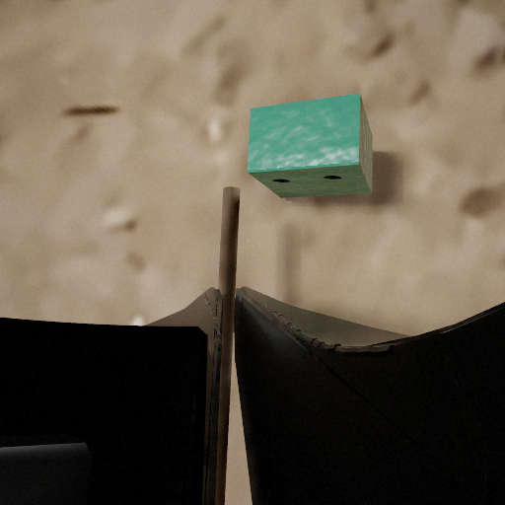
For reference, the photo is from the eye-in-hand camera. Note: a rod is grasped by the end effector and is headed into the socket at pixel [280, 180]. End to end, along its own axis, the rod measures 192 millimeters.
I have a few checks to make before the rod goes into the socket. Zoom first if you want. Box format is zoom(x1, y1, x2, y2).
zoom(110, 70, 330, 290)
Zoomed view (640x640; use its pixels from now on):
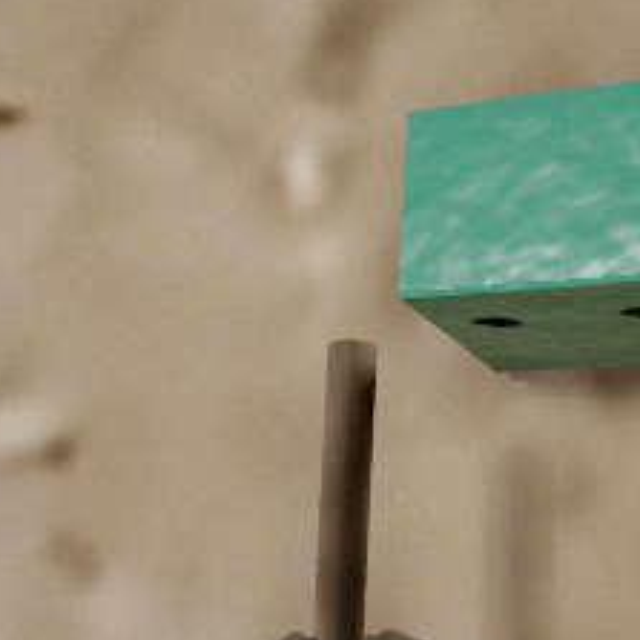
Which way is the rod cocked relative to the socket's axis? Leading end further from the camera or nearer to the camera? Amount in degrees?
1° nearer
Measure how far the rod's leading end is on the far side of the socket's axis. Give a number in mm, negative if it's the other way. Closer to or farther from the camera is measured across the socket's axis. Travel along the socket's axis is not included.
-9.9
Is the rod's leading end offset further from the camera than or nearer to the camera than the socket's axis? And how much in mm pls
9.9 mm nearer
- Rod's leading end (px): (354, 342)
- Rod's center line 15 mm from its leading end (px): (345, 498)
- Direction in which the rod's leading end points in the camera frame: [0.05, -0.99, 0.10]
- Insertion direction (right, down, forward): [0.05, -0.99, 0.11]
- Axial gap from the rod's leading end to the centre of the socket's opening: 5.5 mm
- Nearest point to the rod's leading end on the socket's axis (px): (493, 374)
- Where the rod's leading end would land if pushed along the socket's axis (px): (357, 286)
